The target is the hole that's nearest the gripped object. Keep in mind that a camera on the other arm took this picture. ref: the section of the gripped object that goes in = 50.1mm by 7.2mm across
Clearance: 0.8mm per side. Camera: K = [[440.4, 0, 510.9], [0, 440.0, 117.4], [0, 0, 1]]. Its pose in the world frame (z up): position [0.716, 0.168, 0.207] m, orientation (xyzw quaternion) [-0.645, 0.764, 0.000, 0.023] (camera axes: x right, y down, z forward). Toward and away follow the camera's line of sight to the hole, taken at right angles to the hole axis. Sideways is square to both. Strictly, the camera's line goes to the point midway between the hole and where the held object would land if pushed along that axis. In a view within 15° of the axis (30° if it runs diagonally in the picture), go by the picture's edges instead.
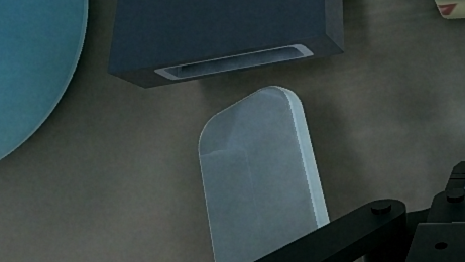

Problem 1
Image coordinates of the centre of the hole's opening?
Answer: [234, 62]
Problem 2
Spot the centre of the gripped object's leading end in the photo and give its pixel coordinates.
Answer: [244, 102]
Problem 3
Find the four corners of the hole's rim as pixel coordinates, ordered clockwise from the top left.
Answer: [161, 69], [293, 46], [305, 56], [179, 78]
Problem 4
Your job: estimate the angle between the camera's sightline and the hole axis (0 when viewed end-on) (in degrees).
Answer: 64.1°
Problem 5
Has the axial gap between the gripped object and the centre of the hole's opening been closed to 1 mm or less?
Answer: no
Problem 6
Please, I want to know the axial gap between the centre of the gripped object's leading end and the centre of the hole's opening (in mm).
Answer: 9.9 mm
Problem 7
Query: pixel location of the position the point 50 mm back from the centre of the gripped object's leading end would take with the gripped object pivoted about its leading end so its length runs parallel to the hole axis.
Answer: [239, 224]
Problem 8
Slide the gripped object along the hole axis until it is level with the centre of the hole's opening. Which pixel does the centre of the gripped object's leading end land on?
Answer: [244, 80]
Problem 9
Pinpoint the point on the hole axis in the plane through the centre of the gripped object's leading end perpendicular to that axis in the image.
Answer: [233, 85]
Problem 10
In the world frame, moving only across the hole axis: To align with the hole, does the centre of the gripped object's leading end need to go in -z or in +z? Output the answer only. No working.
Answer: +z
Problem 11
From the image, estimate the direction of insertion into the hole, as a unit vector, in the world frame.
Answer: [0.96, 0.00, -0.27]
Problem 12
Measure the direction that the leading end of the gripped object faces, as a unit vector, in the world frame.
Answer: [0.95, 0.20, -0.26]
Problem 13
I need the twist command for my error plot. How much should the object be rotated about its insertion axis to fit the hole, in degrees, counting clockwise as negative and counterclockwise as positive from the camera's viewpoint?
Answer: -15.6°
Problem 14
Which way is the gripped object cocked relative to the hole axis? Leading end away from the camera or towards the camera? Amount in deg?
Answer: away, 6.2°
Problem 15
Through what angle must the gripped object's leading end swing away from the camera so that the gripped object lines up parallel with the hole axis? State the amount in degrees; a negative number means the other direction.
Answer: -6.2
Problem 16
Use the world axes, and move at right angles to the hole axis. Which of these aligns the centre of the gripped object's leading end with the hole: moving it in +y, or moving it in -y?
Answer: -y
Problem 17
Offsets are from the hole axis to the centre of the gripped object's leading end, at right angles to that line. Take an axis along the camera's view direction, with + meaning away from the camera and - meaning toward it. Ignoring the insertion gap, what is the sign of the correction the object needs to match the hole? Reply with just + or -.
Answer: -
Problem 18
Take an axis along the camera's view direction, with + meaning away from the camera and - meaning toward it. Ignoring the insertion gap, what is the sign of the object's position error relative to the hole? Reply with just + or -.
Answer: +
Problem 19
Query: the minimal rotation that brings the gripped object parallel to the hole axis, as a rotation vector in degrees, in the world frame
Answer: [-3, 1, -11]
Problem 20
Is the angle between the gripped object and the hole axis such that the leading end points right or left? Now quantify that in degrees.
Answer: left, 9.9°
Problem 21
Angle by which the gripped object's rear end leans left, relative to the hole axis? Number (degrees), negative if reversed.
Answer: -9.9
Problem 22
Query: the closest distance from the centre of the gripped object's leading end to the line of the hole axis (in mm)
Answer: 17.2 mm
